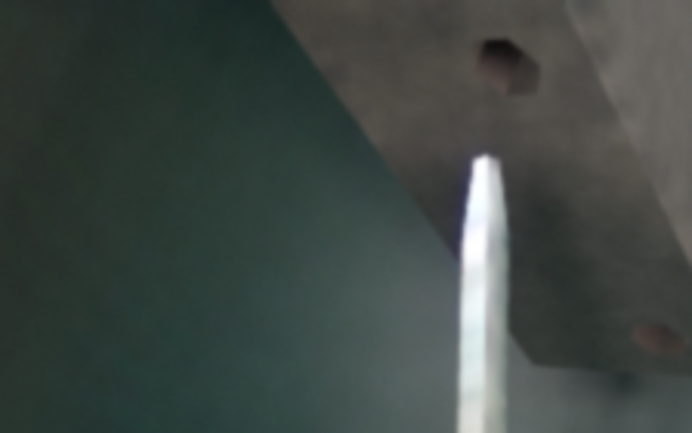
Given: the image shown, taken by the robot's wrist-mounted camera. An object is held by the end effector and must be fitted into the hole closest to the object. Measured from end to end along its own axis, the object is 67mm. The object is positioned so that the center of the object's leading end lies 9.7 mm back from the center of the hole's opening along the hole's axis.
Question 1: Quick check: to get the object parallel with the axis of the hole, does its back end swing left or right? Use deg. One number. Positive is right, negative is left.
-18
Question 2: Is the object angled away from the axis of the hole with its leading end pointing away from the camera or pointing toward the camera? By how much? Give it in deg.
6° away
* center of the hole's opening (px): (505, 68)
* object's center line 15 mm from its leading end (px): (483, 317)
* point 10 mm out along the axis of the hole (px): (467, 160)
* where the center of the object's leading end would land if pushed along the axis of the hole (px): (523, 75)
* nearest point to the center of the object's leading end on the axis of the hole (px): (468, 157)
